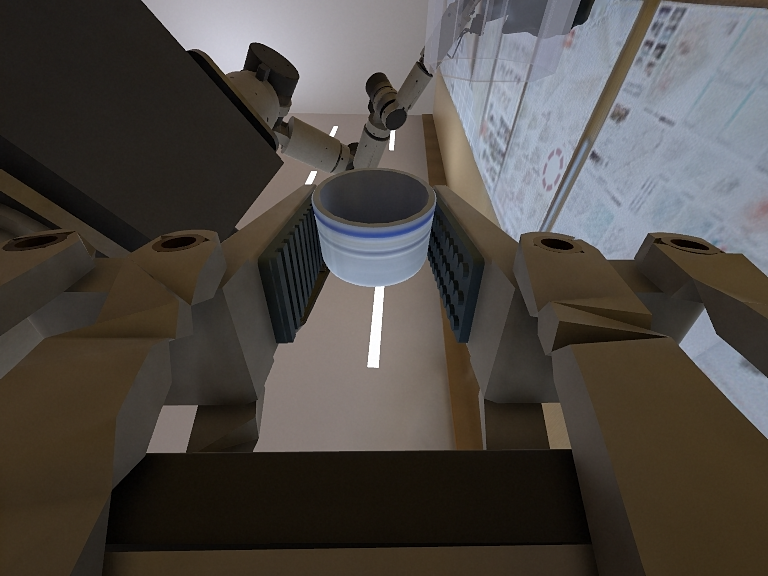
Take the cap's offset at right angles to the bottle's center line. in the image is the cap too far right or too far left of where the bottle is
too far left

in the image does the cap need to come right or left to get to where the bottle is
right

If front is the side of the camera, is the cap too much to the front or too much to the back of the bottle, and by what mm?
Too much to the front, 9 mm.

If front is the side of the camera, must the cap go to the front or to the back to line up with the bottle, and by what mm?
To the back, 9 mm.

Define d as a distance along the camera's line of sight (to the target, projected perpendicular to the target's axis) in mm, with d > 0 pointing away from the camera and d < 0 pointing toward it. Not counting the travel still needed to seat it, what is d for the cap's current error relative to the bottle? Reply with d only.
-9
